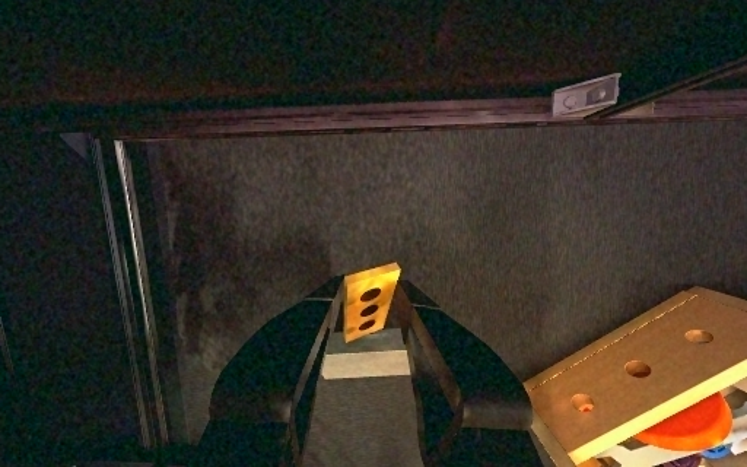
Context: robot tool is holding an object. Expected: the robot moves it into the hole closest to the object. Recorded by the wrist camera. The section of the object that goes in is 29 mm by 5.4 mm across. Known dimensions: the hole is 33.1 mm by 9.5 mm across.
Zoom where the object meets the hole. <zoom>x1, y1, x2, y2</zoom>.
<zoom>280, 240, 440, 400</zoom>
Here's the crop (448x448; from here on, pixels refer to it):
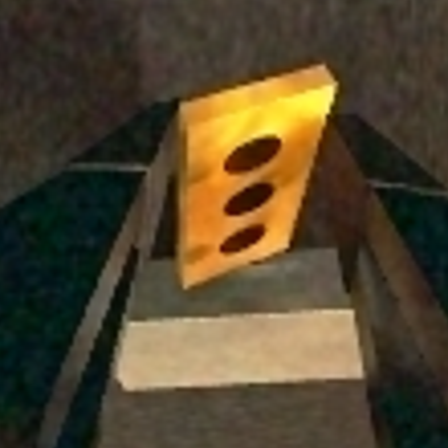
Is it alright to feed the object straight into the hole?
Not yet. Tilt the object's back end 10° left and 6° to the far side, pivoting on its leading end. Turn it 23° clockwise, as seen from its back end. Move the object 2.1 mm right and 5.0 mm to the far side. Then slide it straight in.
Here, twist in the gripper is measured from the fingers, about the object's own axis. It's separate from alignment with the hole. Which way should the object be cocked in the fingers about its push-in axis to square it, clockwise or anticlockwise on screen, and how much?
clockwise, 26°
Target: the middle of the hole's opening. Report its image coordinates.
(246, 281)
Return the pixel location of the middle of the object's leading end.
(233, 258)
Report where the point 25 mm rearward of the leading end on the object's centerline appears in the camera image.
(240, 211)
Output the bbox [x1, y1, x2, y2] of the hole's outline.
[187, 261, 305, 301]
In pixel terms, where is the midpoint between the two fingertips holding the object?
(251, 116)
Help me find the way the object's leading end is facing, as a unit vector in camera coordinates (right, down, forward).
[-0.10, 0.71, 0.70]
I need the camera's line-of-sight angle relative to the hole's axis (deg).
26
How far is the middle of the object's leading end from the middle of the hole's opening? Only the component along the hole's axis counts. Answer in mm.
23.6 mm
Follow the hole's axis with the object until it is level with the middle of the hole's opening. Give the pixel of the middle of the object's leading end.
(242, 300)
